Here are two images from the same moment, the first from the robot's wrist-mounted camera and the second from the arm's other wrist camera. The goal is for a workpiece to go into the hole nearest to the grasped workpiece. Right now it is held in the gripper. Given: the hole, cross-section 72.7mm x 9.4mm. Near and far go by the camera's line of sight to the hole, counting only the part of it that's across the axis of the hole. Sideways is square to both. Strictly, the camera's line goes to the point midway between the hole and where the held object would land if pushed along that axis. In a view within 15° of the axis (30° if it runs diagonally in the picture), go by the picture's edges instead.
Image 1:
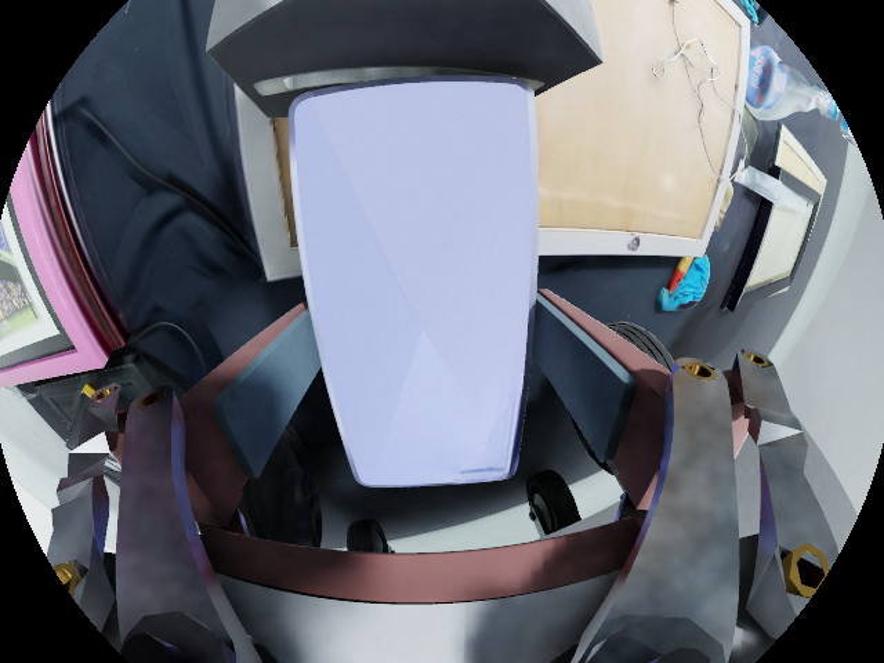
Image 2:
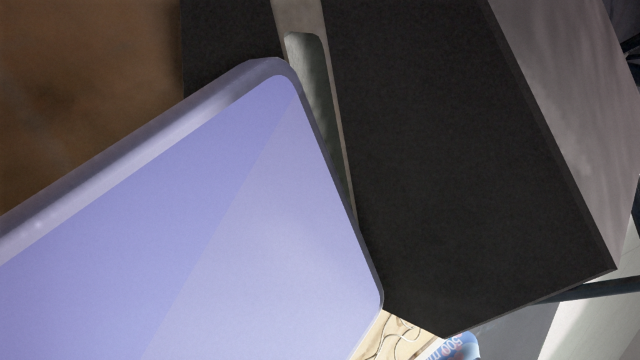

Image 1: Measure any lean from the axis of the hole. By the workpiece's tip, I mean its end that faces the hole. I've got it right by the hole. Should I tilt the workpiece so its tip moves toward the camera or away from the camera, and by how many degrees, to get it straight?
Tip away from the camera, 2°

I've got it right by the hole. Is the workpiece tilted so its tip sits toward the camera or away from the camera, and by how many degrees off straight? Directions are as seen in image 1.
Tip toward the camera, 2°

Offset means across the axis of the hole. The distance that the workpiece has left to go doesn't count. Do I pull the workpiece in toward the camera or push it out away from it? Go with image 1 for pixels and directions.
Push it out away from the camera, 4.0 mm.

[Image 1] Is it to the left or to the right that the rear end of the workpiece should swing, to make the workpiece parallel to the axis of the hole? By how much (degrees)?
0°

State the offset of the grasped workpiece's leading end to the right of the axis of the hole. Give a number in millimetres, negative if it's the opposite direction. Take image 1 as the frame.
0.8

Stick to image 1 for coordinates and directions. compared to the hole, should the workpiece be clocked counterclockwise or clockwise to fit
clockwise

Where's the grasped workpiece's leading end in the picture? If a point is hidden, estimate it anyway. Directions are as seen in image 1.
[409, 80]

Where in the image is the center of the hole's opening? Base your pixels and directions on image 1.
[406, 73]

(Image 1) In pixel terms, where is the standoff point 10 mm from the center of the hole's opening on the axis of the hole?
[407, 101]

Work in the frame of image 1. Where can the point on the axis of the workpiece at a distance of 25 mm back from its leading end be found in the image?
[412, 158]

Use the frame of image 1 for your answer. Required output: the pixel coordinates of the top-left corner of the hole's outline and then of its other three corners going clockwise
[282, 78], [522, 79], [509, 88], [288, 89]

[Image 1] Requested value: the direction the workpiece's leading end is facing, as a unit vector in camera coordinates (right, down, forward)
[-0.04, -0.91, -0.40]

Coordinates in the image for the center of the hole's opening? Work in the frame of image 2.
[331, 180]

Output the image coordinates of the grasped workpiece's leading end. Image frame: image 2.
[336, 196]

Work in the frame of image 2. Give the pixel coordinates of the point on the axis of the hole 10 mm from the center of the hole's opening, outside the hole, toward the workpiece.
[307, 206]

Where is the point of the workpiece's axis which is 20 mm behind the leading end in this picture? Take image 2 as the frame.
[279, 256]

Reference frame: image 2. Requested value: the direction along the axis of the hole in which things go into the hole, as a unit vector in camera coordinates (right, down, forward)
[0.57, -0.60, 0.56]

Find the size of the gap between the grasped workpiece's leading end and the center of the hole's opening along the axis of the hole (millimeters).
4.2

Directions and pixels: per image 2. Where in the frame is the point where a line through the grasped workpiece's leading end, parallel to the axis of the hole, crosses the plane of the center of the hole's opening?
[346, 185]

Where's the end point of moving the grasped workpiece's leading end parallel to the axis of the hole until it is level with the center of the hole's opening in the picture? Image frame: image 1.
[408, 68]
